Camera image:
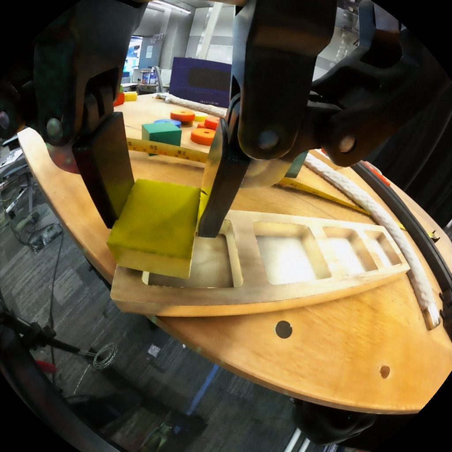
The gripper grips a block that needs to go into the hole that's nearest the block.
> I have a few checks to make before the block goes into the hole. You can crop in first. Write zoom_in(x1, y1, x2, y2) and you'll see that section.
zoom_in(30, 130, 280, 380)
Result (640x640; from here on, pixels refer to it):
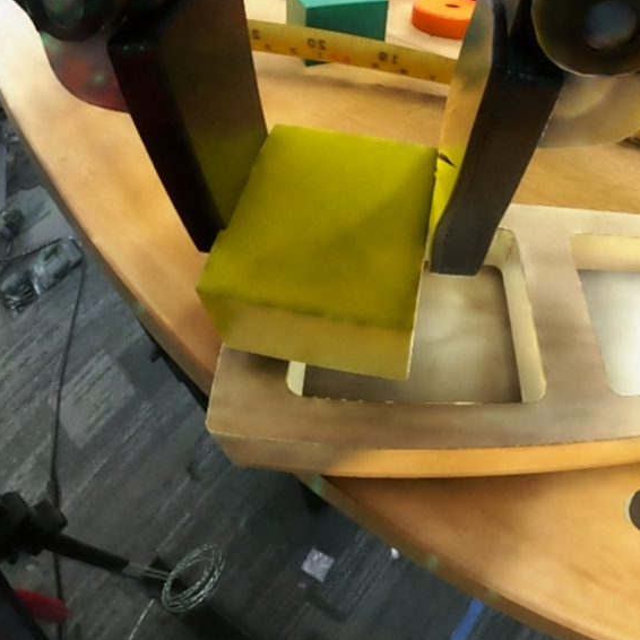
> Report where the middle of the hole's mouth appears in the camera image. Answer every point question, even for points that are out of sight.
[417, 299]
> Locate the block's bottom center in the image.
[335, 274]
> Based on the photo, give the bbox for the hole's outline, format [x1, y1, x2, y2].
[285, 214, 548, 403]
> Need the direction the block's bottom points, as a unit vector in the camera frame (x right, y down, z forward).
[-0.22, 0.60, 0.77]
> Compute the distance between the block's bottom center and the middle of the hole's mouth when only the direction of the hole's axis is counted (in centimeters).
0.46 cm
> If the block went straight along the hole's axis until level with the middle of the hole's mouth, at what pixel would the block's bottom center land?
[336, 292]
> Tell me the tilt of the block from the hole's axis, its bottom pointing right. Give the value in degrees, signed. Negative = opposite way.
1
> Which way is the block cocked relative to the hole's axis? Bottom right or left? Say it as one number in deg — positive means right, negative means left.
1
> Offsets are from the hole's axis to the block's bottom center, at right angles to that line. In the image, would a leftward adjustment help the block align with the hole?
No
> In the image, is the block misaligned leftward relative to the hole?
Yes
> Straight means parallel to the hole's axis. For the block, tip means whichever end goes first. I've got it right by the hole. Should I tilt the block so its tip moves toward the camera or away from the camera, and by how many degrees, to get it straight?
Tip toward the camera, 7°
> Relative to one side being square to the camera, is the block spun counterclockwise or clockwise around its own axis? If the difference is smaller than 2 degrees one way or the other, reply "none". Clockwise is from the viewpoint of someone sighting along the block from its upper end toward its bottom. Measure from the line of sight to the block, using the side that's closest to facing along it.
clockwise
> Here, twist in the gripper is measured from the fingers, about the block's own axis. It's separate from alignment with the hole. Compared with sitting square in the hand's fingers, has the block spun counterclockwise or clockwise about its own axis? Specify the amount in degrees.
clockwise, 6 degrees
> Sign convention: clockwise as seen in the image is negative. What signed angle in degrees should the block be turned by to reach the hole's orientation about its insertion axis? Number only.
7
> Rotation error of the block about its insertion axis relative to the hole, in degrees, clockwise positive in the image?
+7
